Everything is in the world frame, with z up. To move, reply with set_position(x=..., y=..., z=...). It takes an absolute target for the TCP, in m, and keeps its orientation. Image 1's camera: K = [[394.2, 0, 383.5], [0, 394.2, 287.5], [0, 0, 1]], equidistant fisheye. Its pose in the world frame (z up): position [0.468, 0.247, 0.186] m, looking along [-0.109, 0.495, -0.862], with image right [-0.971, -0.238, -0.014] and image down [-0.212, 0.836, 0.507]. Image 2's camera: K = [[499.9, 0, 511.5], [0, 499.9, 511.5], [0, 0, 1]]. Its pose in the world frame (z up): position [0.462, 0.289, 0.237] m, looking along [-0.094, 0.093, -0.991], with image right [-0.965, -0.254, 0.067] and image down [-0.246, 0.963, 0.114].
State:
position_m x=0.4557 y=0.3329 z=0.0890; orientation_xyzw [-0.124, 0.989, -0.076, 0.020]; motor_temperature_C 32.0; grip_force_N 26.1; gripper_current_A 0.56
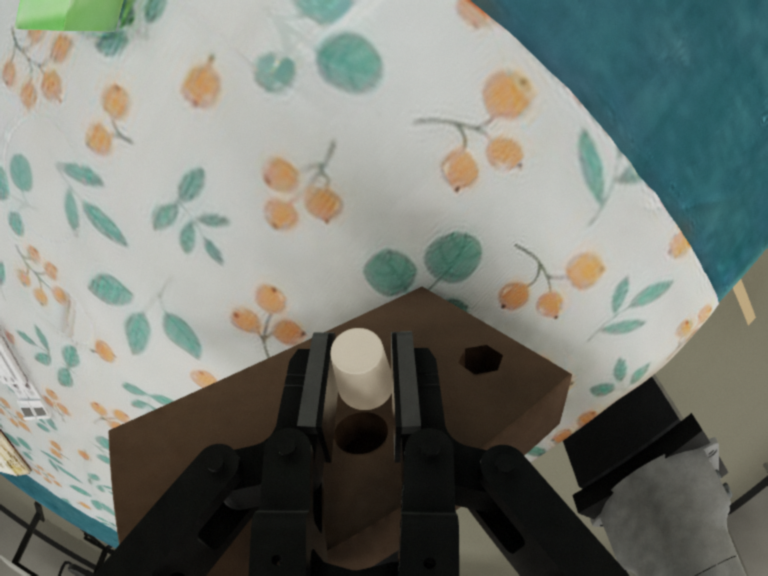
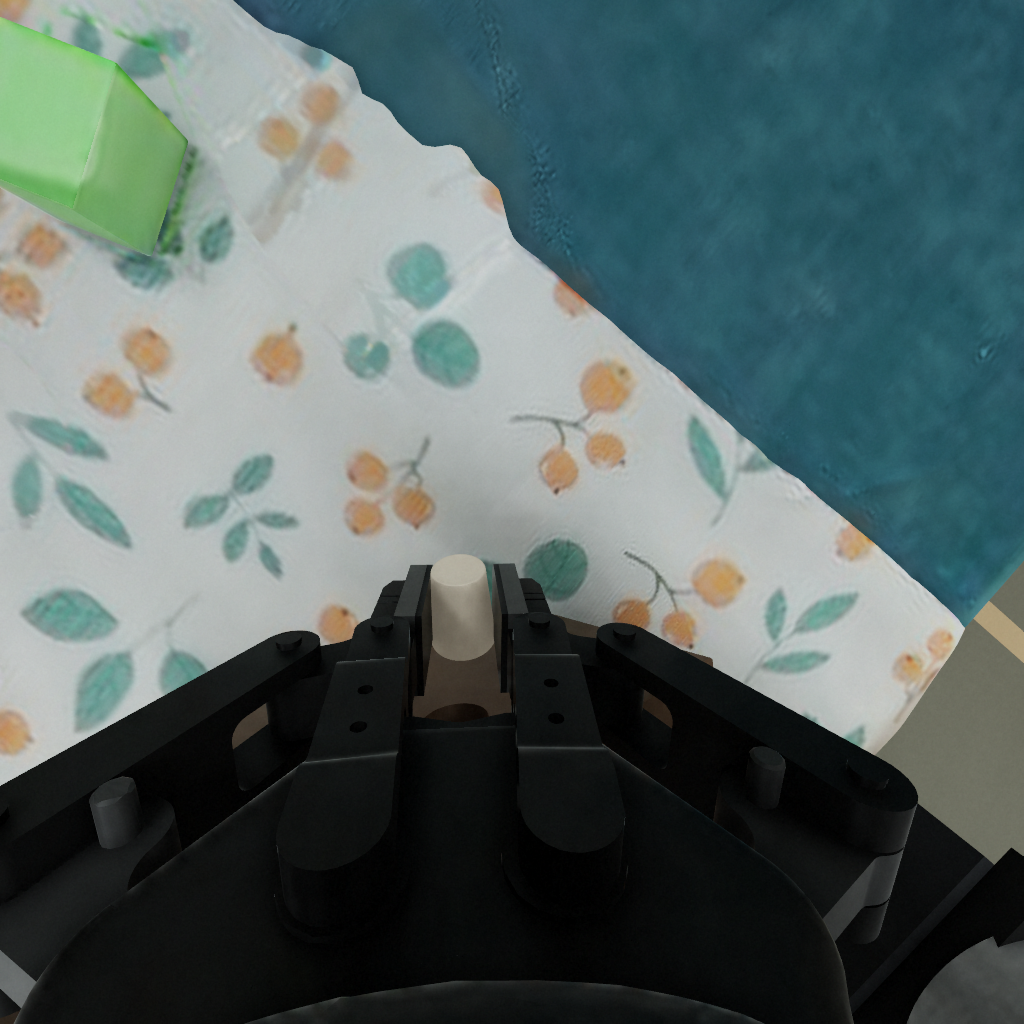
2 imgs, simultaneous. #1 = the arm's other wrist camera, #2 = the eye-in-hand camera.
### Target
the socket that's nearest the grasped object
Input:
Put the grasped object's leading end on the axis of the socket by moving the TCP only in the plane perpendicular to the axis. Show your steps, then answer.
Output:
Now at x=0.4557 y=0.3329 z=0.0890
Move by x=0.0058 y=0.0022 z=0.0002
x: 0.4557 + 0.0058 = 0.4615
y: 0.3329 + 0.0022 = 0.3351
z: 0.0890 + 0.0002 = 0.0892
So: set_position(x=0.4615, y=0.3351, z=0.0892)
